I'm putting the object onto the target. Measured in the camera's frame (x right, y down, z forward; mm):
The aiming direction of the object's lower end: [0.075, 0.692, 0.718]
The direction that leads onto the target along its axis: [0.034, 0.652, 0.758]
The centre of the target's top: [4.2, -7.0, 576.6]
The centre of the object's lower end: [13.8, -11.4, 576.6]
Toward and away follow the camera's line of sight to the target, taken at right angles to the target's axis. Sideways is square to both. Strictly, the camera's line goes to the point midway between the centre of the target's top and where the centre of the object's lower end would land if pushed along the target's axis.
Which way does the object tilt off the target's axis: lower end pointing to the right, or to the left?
Right

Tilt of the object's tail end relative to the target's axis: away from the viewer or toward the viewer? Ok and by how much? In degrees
3.3 degrees away

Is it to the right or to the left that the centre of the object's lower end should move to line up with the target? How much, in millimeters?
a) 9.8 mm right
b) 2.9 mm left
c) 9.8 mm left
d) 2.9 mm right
c

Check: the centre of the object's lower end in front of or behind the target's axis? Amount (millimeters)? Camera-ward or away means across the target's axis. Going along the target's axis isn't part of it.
3.2 mm behind
